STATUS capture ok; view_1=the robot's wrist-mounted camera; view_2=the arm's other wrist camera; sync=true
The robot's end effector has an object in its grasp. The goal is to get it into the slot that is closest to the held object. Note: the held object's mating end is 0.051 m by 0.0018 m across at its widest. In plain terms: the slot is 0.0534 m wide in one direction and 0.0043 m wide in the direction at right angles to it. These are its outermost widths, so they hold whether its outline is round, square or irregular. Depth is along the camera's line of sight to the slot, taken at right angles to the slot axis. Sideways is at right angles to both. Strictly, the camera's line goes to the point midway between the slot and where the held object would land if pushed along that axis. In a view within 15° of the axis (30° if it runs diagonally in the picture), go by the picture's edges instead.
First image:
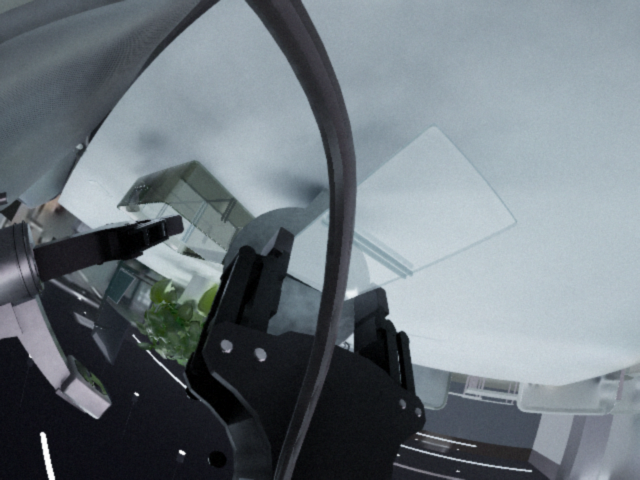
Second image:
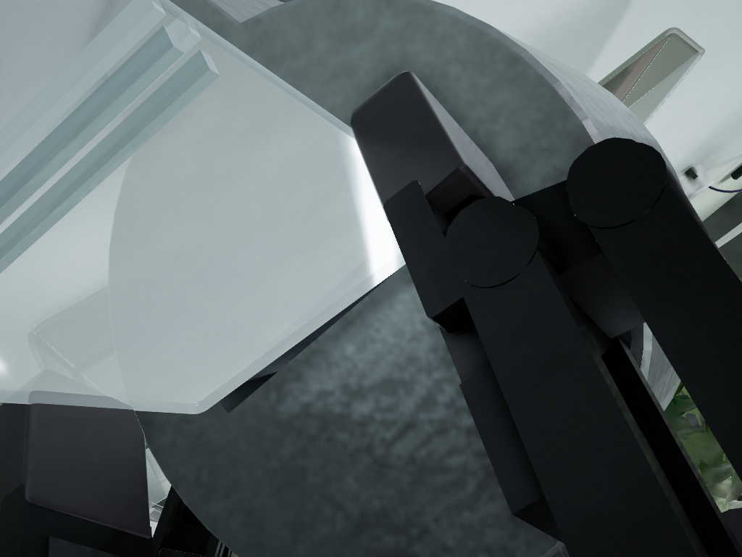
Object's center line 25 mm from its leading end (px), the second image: (212, 286)
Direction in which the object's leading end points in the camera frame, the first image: [-0.54, 0.39, 0.75]
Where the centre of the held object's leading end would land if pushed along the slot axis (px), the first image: (303, 283)
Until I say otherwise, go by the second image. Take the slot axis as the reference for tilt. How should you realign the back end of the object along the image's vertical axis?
Tilt it down
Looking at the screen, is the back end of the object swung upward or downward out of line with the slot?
upward
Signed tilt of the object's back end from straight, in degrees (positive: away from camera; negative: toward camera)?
-4°
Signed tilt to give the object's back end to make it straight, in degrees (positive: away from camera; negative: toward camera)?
+4°
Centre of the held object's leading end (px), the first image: (306, 282)
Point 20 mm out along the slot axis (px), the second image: (245, 329)
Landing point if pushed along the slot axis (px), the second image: (342, 313)
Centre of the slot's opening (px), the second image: (328, 310)
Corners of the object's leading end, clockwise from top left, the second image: (198, 404), (462, 208), (469, 218), (202, 414)
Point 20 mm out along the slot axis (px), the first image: (312, 273)
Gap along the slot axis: 5 mm
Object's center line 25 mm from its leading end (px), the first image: (330, 268)
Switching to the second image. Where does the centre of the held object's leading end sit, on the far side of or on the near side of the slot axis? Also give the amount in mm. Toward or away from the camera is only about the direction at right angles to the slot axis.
2 mm to the near side
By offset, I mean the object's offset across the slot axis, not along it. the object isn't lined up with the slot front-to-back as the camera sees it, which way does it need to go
back, away from the camera
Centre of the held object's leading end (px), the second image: (324, 317)
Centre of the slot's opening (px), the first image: (301, 279)
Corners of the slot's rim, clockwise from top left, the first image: (262, 256), (342, 294), (339, 300), (259, 263)
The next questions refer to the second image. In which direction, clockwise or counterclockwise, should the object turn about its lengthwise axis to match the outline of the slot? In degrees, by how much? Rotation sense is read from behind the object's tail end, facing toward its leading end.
1° counterclockwise
